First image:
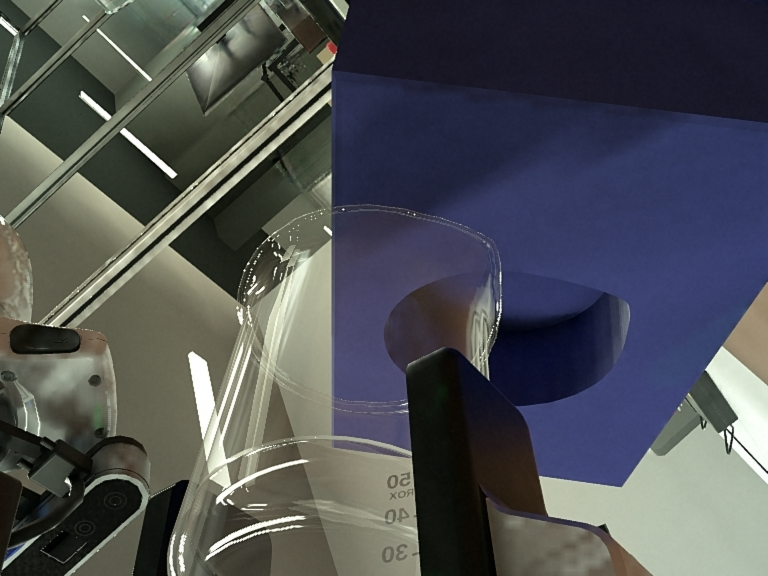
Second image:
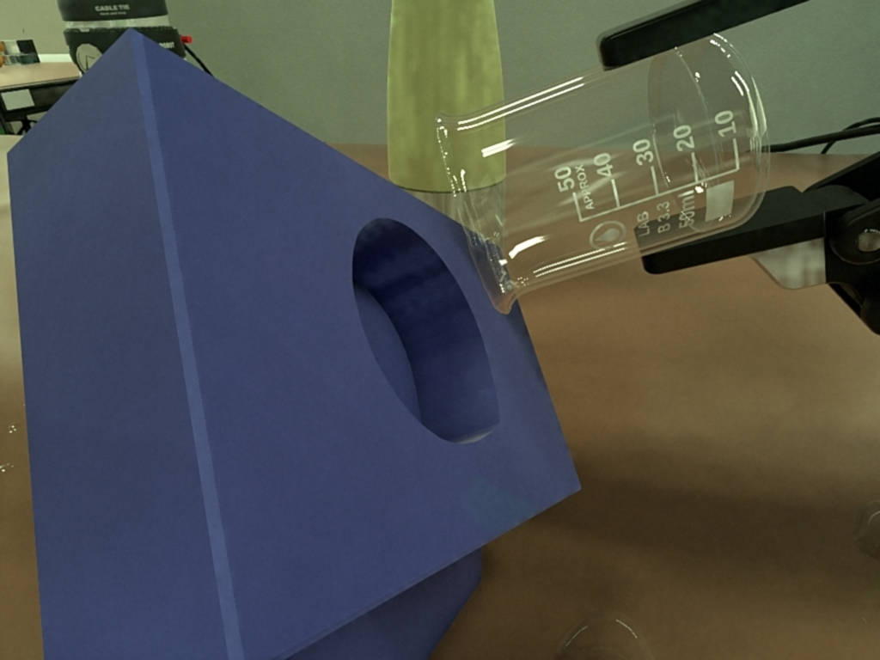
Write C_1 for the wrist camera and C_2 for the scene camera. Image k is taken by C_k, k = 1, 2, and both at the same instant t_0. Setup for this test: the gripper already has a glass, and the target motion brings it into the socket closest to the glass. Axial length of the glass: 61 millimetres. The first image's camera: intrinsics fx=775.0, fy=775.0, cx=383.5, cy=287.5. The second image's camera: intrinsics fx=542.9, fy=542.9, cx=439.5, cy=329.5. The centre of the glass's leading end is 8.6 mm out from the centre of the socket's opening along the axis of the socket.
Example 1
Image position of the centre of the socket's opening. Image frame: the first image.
x=508, y=344
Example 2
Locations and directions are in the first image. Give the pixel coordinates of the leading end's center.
x=377, y=311
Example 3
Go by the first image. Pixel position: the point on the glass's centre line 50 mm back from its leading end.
x=352, y=538
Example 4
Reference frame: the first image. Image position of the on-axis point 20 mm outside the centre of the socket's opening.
x=506, y=429
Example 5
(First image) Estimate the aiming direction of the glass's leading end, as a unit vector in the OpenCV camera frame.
[0.06, -0.59, 0.80]
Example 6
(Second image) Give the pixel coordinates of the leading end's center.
x=470, y=223
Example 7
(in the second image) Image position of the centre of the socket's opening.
x=436, y=335
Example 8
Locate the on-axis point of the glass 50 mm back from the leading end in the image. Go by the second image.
x=681, y=152
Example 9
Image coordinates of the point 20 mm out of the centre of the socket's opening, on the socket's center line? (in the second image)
x=522, y=297
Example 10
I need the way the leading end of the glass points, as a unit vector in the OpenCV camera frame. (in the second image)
[-0.94, 0.28, 0.19]
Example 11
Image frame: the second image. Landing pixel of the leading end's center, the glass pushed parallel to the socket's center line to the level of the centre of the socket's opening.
x=441, y=239
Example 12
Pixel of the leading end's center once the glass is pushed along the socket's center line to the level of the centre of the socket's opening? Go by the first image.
x=382, y=275
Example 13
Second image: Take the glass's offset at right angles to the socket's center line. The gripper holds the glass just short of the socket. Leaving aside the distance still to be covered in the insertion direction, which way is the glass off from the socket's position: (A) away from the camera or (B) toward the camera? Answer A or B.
A
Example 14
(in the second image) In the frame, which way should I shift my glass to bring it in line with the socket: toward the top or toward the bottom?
bottom
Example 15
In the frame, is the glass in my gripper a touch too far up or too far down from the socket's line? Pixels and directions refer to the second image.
up
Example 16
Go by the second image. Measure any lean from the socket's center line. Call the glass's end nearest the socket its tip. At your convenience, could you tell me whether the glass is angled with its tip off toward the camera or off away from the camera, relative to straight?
Toward
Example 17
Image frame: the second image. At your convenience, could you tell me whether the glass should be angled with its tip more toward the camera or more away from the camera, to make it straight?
Away
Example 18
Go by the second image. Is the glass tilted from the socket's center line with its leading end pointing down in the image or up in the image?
up
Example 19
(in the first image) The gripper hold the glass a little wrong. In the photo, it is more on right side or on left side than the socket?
Left side
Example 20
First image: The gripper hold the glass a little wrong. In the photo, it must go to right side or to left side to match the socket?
Right side
